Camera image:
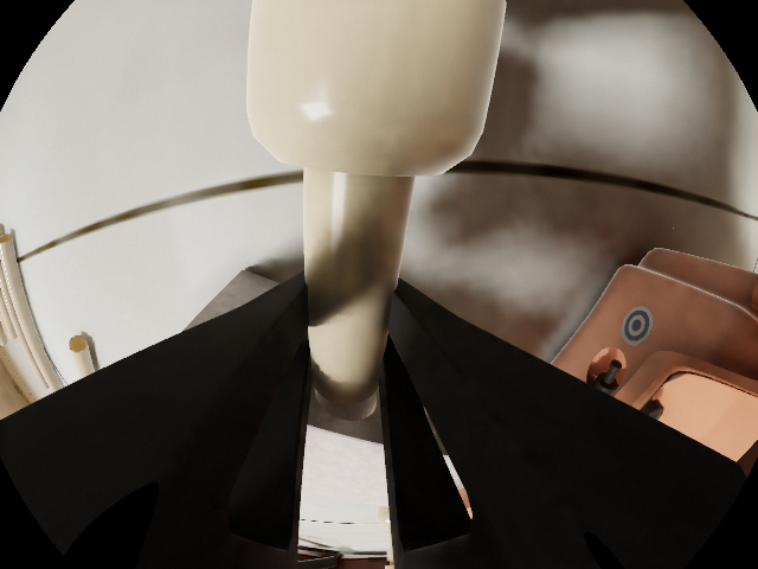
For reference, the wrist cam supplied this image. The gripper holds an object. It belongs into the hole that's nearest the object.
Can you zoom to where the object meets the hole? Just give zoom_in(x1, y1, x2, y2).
zoom_in(170, 110, 570, 510)
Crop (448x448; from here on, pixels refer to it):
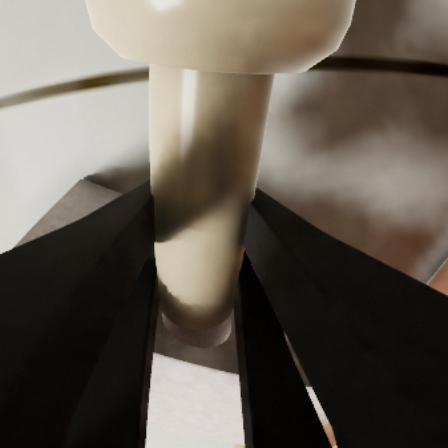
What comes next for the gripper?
Tilt the object's rear end 14° right and 4° to the far side, pivoting on its leading end. Shift the object 1.7 mm right and 5.9 mm to the far side. Then push it straight in.
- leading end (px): (196, 303)
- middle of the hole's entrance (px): (197, 317)
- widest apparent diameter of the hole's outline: 73 px
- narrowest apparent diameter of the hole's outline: 53 px
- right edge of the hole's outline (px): (230, 332)
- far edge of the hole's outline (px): (207, 295)
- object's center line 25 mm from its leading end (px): (201, 213)
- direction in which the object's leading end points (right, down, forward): [-0.11, 0.87, 0.49]
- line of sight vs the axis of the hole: 41°
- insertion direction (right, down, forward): [-0.34, 0.83, 0.44]
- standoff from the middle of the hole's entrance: 11.6 mm
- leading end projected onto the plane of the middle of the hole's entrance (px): (184, 330)
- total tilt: 14°
